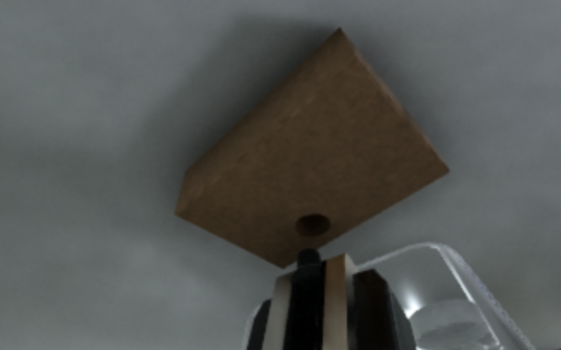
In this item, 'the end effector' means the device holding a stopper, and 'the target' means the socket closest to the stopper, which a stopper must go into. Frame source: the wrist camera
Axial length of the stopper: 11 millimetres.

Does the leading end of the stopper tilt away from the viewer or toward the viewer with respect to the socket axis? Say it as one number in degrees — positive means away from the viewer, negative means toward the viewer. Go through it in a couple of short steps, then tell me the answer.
If it were straight, the stopper would be seen about 57° from end-on
It's seen about 46° from end-on
Its tail end leans 57 - 46 = 11° toward the viewer, so its leading end points away from the viewer
So: 11

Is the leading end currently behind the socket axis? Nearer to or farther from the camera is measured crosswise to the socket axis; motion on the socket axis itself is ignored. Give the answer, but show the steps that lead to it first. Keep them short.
Leading end at x=308, y=255, socket at x=312, y=225
Gap along the axis ≈ 2.6 mm
Pushed straight in, it lands at x=307, y=246
Its miss has a component of 19.8 px away from the viewer
Scale that way ≈ 2.38 px/mm
Offset = 19.8 / 2.38 = 8.3 mm
So: yes
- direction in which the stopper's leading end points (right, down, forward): [-0.04, -0.52, 0.85]
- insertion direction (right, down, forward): [-0.07, -0.67, 0.74]
